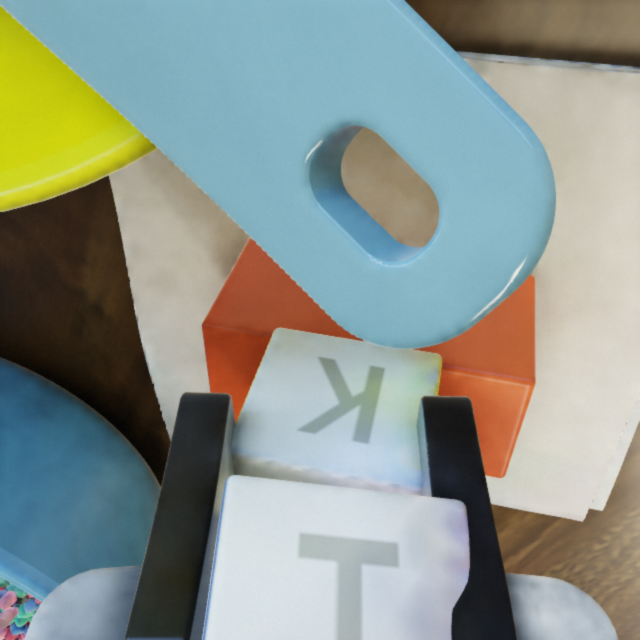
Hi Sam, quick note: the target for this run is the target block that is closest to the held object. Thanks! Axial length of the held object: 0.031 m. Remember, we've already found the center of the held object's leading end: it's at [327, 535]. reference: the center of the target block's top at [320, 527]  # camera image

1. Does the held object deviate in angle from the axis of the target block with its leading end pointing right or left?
Left

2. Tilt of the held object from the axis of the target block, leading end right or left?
Left

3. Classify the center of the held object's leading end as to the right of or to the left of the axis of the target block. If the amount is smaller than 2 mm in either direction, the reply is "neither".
neither

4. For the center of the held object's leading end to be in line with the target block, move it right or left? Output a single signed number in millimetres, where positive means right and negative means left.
-1.2

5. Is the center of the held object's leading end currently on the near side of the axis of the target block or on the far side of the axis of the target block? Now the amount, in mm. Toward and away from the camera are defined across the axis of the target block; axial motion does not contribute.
Near side, 11.4 mm

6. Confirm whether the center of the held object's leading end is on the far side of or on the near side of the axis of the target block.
Near side

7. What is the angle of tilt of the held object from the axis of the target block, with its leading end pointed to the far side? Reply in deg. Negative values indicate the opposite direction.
-5

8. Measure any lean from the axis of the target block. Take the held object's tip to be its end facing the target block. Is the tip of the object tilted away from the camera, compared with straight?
No

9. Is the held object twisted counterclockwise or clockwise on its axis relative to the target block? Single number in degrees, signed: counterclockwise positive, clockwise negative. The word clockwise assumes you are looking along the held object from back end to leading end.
-11

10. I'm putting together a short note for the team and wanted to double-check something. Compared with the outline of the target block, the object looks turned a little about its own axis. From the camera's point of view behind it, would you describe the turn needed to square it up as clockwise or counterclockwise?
Counterclockwise

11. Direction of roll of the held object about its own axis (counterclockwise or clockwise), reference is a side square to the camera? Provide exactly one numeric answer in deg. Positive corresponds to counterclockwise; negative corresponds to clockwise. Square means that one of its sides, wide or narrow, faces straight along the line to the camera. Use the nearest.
-10

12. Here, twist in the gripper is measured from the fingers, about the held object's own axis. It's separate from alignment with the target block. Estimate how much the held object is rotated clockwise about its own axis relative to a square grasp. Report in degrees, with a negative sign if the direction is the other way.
11

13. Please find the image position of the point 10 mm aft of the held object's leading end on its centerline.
[324, 611]

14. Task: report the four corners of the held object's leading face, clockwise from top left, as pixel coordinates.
[226, 468], [468, 497], [403, 586], [211, 566]

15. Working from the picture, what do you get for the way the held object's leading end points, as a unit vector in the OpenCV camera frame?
[0.03, -0.75, 0.67]

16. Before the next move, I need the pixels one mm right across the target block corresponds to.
6.5

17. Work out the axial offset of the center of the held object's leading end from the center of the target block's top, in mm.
7.6 mm

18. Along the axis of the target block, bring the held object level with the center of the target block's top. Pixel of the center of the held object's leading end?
[338, 489]
